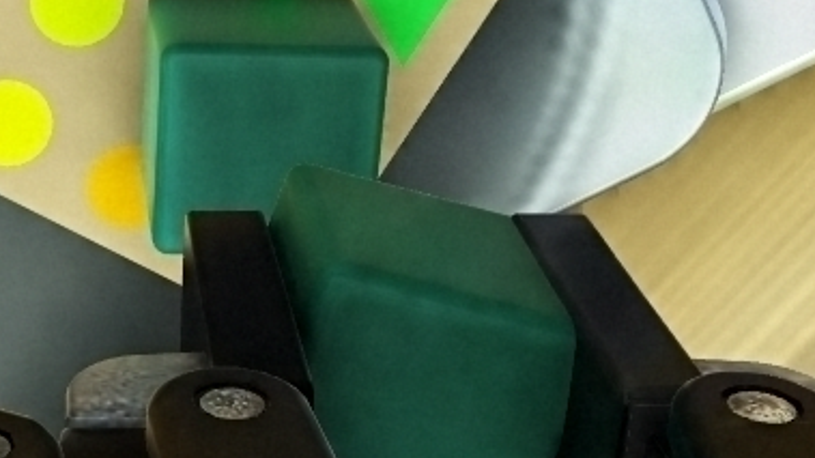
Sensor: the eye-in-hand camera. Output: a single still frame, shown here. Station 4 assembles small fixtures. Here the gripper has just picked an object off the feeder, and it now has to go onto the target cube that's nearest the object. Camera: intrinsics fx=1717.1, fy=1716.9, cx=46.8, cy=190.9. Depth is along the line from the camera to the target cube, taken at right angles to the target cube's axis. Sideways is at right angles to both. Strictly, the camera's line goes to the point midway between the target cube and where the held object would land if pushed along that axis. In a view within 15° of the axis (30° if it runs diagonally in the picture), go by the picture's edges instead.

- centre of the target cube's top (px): x=270, y=158
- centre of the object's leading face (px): x=370, y=299
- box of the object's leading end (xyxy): [210, 152, 538, 436]
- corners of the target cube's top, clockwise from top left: x=163, y=49, x=392, y=53, x=371, y=261, x=153, y=258
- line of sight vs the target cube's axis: 22.6°
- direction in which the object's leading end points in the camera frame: [0.01, -0.39, 0.92]
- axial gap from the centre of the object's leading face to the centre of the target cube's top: 27 mm
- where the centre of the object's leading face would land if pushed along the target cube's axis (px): x=328, y=196
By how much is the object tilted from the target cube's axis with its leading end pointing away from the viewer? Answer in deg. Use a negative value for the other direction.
-0.1
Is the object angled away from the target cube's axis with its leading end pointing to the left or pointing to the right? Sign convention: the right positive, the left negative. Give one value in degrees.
+0.8
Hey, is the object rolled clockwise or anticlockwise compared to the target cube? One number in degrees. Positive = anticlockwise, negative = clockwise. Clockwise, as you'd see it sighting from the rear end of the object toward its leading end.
-14.3
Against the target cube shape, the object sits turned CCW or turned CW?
CW
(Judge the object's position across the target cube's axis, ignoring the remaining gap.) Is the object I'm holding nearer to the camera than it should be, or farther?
It's farther than it should be.
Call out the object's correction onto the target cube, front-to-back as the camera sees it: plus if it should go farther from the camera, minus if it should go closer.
-7 mm
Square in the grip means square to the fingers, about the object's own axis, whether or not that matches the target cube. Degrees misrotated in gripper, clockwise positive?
+15.0°
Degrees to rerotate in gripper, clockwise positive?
-15.0°
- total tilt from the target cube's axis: 0.8°
